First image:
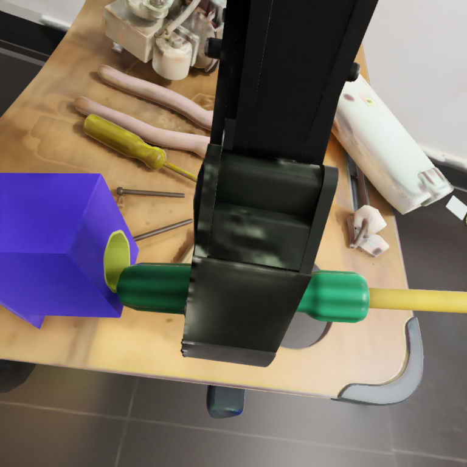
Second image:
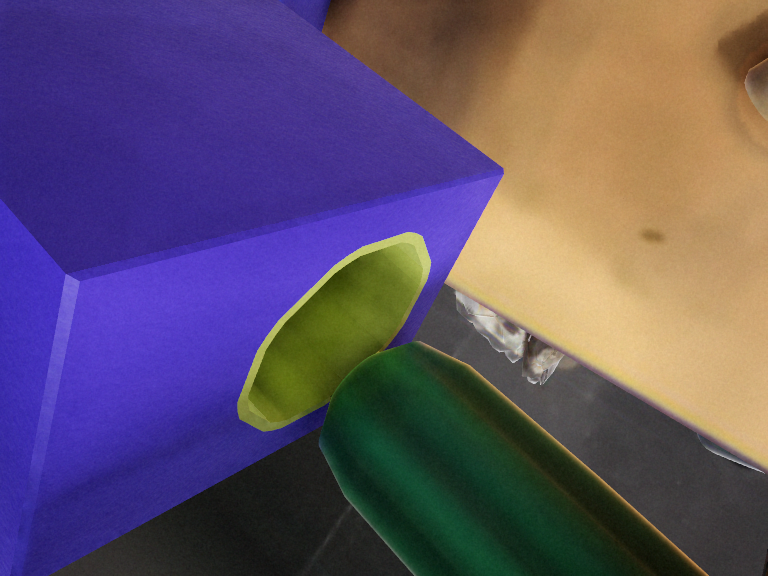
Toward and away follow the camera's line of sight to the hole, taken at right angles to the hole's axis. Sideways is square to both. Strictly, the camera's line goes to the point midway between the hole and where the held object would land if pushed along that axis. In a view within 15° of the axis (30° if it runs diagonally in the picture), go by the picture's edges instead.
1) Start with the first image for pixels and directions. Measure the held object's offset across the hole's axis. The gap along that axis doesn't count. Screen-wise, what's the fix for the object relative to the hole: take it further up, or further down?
Take it further up on the screen.
